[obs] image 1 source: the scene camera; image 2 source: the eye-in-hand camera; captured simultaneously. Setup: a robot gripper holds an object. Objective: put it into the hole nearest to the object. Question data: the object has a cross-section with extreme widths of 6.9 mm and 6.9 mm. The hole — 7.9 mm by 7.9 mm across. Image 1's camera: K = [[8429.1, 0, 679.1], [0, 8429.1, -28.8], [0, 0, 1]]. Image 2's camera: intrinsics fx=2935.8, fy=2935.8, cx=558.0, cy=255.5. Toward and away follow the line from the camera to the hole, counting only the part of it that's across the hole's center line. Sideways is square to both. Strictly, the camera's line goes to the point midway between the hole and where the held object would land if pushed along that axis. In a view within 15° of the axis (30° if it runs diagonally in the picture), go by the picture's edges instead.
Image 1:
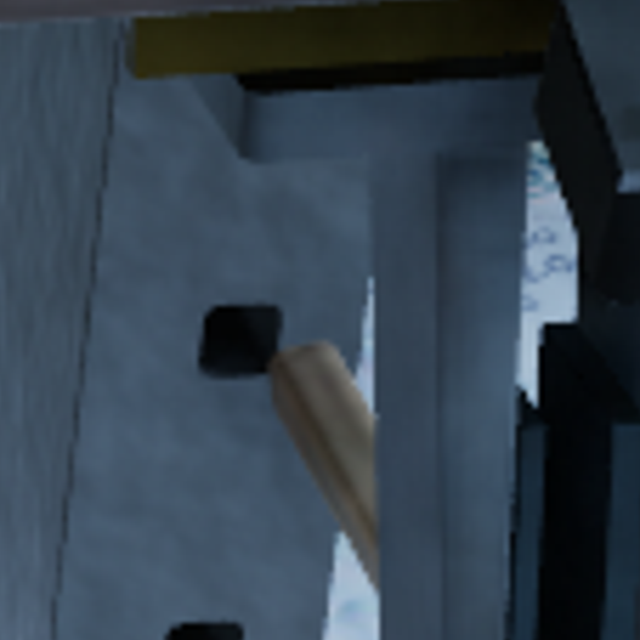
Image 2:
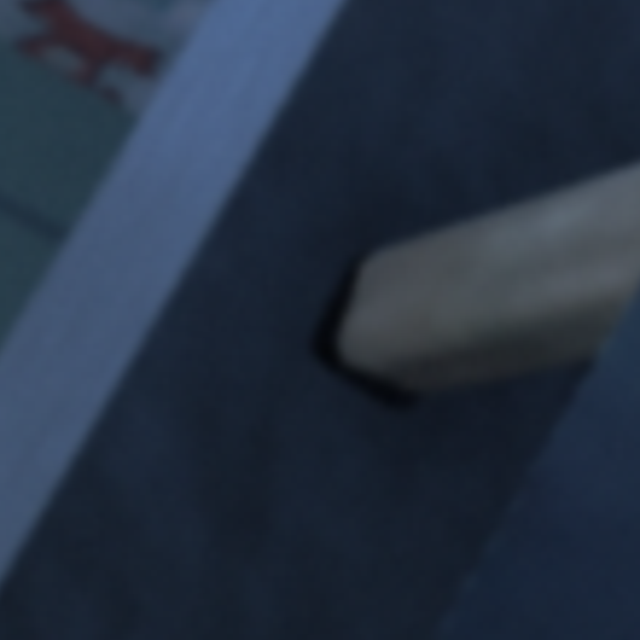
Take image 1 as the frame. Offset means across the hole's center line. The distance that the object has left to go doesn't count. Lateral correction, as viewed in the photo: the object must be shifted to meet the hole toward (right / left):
Left
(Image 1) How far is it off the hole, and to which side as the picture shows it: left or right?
4 mm to the right
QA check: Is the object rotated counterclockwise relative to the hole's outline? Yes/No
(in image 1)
Yes
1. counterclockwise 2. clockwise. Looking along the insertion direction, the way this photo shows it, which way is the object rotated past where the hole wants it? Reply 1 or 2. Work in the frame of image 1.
1
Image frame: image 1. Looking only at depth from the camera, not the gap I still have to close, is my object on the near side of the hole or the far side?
It's on the near side.
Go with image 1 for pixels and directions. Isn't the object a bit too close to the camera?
Yes
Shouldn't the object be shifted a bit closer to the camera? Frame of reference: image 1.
No
